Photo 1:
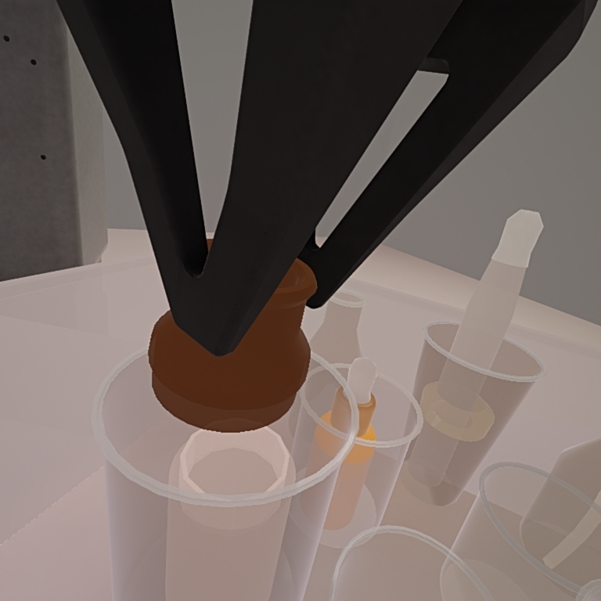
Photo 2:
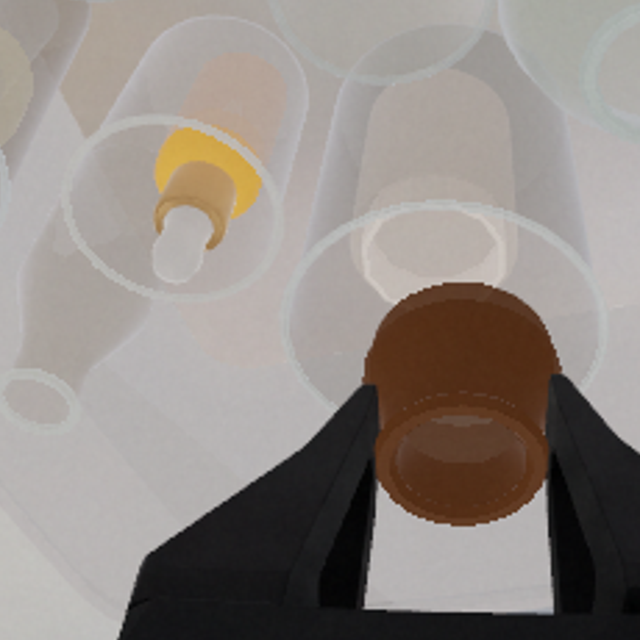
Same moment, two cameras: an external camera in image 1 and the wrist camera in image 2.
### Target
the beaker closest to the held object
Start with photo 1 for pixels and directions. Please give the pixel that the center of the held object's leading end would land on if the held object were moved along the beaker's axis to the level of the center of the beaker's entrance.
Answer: [226, 393]
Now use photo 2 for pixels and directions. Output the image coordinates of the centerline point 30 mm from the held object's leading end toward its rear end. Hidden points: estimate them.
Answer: [461, 454]
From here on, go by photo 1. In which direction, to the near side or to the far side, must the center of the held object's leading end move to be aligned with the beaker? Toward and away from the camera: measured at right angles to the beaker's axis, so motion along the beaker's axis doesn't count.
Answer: Far side
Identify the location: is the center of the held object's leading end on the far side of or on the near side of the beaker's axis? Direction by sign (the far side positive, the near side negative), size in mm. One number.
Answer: -3.0
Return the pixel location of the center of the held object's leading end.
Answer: [228, 376]
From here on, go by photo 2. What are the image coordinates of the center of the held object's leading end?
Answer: [462, 358]
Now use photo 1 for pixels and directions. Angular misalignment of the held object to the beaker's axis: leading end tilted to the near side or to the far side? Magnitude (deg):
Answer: Far side, 4 deg
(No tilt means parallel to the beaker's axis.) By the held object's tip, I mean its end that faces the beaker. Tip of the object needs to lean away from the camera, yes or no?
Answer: No
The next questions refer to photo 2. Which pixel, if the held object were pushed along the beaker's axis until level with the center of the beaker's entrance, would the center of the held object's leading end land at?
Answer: [462, 340]
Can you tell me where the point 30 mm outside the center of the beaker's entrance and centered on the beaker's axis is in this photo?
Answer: [440, 443]
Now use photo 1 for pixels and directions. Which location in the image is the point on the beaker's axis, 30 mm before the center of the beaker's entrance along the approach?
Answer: [248, 291]
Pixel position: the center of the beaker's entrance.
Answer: [237, 387]
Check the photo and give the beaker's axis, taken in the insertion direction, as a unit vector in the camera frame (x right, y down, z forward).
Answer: [-0.16, 0.92, 0.36]
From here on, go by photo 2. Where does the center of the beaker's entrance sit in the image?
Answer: [443, 340]
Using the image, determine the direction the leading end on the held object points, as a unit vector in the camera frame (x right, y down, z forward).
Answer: [0.07, -0.66, 0.75]
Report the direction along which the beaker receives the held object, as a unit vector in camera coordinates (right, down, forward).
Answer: [0.07, -0.73, 0.68]
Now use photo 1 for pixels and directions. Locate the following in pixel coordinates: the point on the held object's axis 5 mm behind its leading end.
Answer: [231, 361]
